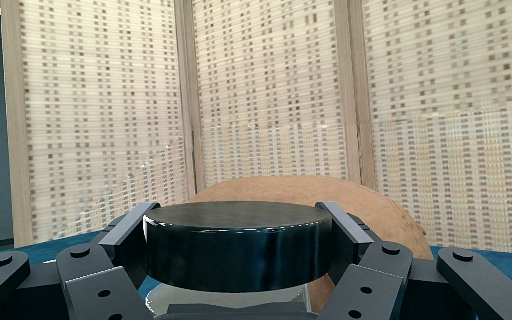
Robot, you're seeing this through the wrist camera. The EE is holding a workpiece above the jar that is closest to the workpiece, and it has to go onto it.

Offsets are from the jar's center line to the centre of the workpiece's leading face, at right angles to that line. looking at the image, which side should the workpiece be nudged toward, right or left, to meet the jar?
left
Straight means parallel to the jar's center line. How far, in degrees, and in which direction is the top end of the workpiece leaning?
5° to the right
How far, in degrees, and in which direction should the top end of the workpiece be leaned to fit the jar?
5° to the left
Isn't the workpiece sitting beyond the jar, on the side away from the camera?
No
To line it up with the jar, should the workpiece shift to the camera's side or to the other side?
the other side
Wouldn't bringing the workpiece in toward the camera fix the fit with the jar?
No
